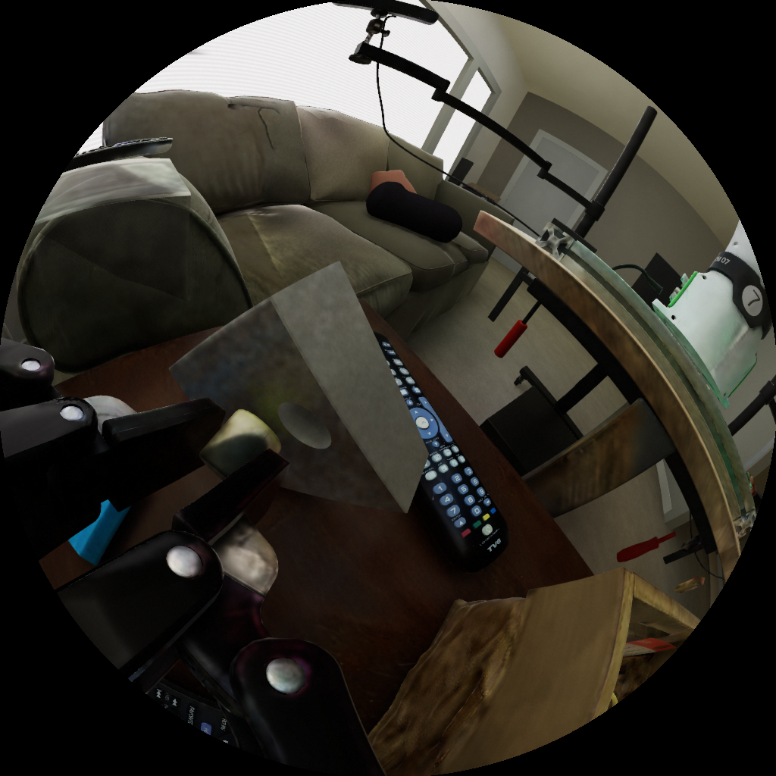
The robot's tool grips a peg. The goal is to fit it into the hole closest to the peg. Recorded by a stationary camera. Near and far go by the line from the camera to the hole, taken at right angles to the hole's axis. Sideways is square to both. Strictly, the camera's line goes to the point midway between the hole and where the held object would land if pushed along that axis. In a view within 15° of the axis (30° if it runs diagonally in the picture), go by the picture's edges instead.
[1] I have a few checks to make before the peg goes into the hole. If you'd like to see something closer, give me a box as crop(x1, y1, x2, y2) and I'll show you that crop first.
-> crop(190, 310, 390, 510)
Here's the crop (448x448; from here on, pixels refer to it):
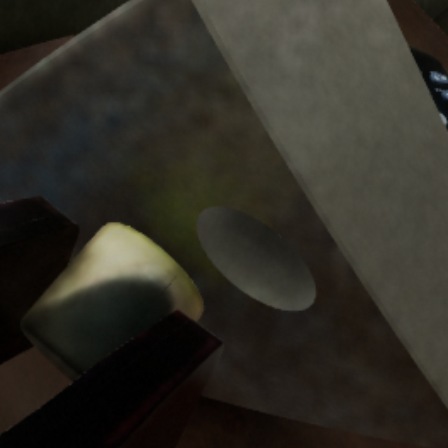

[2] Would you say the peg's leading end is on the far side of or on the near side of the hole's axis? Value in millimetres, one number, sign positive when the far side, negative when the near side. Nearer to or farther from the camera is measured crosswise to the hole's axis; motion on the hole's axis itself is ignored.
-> +8

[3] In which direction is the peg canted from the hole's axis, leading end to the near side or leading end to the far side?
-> near side

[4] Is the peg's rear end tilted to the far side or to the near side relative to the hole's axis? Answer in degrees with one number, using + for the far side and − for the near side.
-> +3.9

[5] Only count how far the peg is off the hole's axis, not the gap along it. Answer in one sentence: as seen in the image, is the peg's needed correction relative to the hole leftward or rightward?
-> Its needed correction is rightward.

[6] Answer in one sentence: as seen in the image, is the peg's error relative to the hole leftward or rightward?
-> Its error is leftward.

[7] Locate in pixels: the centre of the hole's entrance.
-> x=253, y=261

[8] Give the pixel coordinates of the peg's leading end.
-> x=155, y=266

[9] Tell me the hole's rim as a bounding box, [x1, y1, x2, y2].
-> [196, 206, 315, 311]

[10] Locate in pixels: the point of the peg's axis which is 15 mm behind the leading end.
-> x=90, y=347

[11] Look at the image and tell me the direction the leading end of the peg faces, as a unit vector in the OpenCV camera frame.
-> [0.39, -0.64, 0.66]

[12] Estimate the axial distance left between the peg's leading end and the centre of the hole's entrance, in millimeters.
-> 7 mm

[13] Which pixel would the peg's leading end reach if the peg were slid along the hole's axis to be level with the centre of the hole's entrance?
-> x=183, y=235
